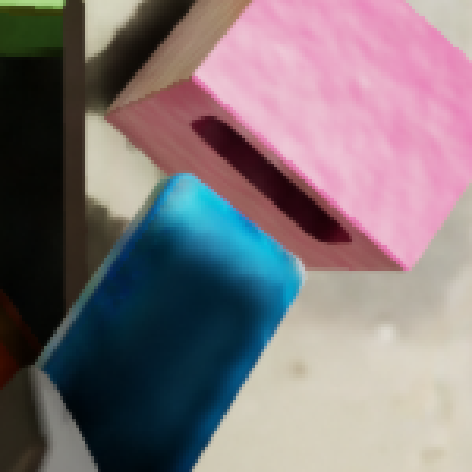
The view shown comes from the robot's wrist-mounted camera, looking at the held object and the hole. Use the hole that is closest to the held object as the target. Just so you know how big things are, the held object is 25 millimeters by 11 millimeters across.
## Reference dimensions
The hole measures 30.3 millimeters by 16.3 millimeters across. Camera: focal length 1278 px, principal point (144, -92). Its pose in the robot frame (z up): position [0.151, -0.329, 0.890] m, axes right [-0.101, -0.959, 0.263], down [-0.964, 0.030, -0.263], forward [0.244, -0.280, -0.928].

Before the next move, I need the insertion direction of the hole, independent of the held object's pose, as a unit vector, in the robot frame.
[0.70, -0.71, 0.00]

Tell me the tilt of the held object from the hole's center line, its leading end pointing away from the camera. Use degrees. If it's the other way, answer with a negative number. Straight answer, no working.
1

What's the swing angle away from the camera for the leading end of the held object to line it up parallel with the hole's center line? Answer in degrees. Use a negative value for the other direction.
-1

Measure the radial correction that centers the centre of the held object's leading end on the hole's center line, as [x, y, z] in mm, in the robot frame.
[-2.6, -2.6, -13.6]

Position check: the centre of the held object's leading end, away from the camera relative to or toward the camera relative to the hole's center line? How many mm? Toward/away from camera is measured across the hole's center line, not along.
Toward, 14.1 mm

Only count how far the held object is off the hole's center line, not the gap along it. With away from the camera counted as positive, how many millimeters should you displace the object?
14.1 mm

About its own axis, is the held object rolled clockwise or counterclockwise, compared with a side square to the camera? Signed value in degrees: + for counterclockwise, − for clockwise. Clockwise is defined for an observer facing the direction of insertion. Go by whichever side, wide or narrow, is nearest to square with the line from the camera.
-16

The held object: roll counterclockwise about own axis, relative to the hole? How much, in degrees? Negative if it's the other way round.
-1
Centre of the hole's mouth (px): (269, 181)
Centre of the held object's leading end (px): (239, 218)
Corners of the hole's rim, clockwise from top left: (184, 123), (215, 112), (360, 243), (318, 244)
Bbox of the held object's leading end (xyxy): [164, 164, 316, 268]
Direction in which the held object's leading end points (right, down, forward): [0.56, -0.73, 0.40]
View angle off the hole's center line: 74 deg
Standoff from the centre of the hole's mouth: 11.3 mm
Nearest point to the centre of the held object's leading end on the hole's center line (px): (227, 237)
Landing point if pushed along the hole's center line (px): (283, 159)
